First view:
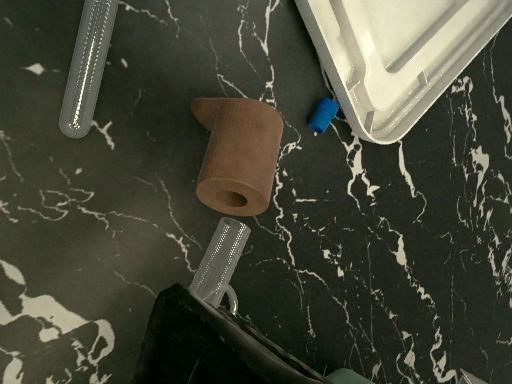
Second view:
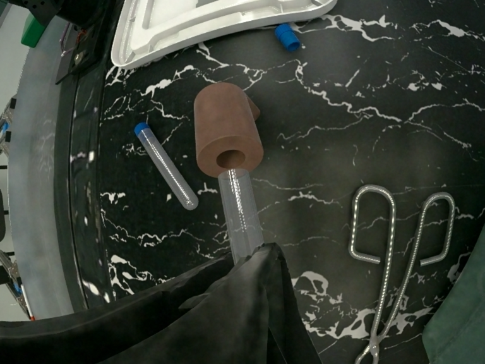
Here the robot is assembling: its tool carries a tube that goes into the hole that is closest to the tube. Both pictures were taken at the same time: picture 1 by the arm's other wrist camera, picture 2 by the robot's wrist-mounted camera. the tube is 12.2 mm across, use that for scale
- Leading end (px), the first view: [235, 225]
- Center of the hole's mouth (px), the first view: [231, 199]
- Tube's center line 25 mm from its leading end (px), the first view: [208, 287]
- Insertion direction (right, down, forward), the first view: [0.18, -0.86, 0.48]
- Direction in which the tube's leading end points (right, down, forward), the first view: [0.37, -0.85, 0.37]
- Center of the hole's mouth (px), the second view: [230, 159]
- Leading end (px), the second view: [233, 175]
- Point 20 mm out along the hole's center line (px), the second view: [238, 199]
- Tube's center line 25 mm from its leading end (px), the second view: [246, 238]
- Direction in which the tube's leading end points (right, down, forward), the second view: [-0.20, -0.92, 0.33]
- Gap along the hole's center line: 1.1 cm
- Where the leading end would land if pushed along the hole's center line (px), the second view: [229, 153]
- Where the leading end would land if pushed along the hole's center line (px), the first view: [241, 198]
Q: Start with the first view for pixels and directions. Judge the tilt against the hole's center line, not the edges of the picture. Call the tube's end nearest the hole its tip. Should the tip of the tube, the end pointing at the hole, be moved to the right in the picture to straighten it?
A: No
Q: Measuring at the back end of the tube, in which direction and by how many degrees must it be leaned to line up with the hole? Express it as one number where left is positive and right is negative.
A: -11°
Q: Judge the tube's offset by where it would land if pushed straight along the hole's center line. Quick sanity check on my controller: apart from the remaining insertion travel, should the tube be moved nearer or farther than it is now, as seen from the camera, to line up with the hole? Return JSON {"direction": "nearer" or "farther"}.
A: {"direction": "farther"}
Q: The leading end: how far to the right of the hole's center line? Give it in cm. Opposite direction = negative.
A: 0.4
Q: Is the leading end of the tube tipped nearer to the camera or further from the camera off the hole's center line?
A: Nearer
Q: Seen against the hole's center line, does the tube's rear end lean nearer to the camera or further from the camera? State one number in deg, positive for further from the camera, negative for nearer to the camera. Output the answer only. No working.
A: 7
